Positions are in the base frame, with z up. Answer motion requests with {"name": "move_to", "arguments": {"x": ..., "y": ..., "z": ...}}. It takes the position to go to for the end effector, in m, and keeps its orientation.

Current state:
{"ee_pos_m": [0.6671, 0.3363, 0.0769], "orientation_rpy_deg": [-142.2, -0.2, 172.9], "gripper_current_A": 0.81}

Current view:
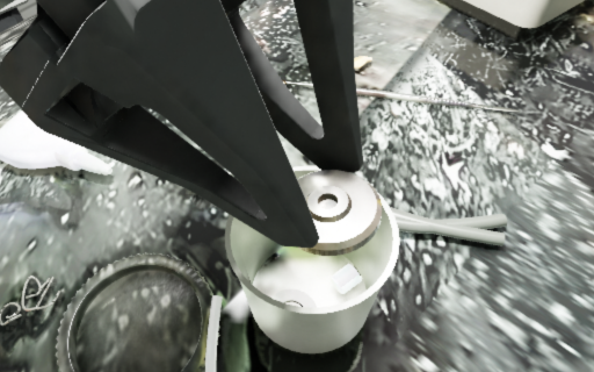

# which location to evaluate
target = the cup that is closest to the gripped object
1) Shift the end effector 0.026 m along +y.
{"name": "move_to", "arguments": {"x": 0.6671, "y": 0.3623, "z": 0.0769}}
